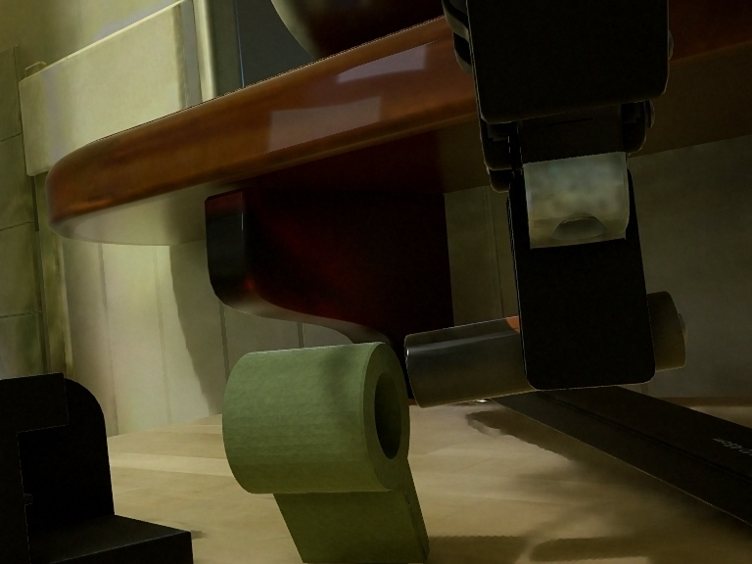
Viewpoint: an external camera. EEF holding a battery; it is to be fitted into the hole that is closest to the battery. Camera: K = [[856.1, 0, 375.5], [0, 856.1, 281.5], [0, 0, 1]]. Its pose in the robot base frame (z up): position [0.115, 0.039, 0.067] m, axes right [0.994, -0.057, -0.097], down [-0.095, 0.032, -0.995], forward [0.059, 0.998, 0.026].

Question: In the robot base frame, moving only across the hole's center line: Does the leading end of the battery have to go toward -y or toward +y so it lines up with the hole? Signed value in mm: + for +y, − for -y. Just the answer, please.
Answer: -1
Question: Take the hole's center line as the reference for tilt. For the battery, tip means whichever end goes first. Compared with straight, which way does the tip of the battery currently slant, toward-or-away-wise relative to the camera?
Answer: Toward the camera
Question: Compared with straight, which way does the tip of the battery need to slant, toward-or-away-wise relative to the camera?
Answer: Away from the camera
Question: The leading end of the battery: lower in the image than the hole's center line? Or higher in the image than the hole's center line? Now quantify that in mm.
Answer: Higher, 8 mm
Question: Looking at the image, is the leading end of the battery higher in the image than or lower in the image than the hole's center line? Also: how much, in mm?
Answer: Higher, 8 mm
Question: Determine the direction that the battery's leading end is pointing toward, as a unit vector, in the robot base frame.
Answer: [-0.97, 0.23, -0.11]
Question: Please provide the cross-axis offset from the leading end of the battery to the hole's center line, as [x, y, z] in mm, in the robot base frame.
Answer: [-0.3, -0.7, -7.7]
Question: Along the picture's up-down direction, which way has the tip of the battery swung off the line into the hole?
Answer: Downward
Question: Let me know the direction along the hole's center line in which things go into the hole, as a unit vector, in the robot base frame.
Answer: [-0.93, 0.38, 0.00]
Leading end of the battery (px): [409, 372]
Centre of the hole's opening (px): [388, 415]
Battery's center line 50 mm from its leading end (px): [679, 318]
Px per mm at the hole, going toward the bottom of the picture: 5.3
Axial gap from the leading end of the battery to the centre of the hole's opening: 5 mm
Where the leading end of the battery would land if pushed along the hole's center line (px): [385, 374]
